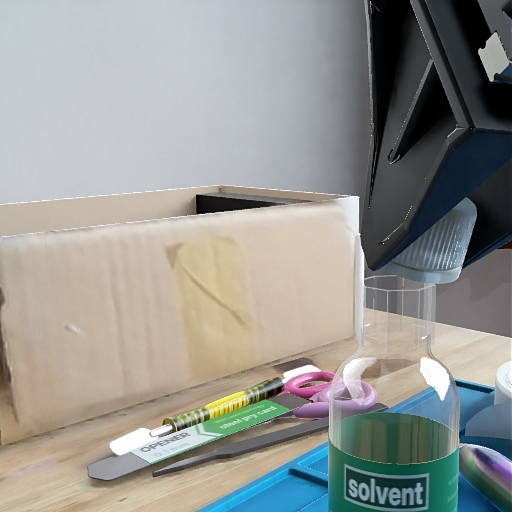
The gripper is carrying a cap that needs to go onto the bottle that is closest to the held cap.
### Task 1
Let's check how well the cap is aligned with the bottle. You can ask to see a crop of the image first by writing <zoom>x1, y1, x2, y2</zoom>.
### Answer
<zoom>290, 170, 500, 380</zoom>
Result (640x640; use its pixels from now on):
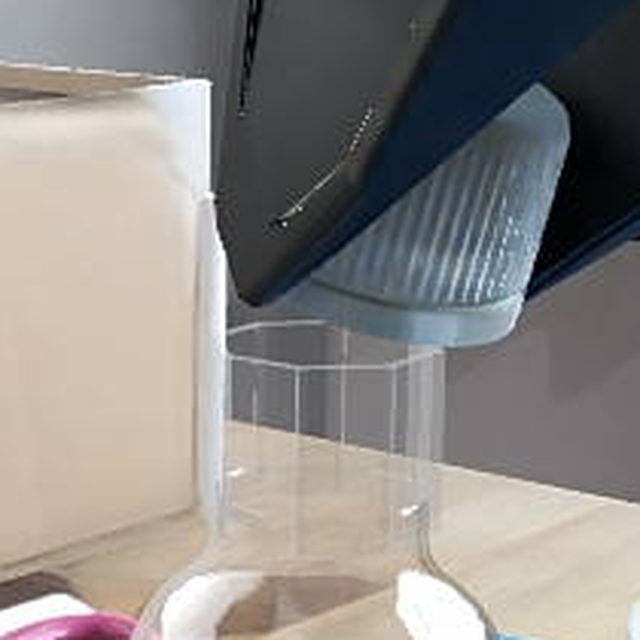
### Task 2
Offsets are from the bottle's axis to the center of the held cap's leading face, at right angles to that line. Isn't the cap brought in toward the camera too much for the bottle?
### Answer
Yes
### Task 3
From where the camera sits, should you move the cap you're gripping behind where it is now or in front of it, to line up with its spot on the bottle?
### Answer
Behind
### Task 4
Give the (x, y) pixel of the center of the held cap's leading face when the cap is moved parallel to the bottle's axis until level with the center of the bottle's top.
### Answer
(367, 351)
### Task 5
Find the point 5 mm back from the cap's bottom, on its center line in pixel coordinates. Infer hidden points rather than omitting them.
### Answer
(381, 239)
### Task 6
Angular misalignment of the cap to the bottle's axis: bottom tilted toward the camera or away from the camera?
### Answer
Away
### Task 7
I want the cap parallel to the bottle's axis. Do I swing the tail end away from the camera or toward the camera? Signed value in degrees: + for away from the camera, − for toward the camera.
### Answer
+10
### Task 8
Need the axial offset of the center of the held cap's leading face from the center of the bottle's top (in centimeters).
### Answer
0.78 cm
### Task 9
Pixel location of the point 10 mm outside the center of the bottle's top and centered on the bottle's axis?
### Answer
(323, 254)
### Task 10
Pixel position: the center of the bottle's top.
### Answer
(322, 343)
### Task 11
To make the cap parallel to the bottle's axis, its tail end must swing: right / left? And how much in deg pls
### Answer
Left, 13 degrees
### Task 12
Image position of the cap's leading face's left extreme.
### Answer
(225, 246)
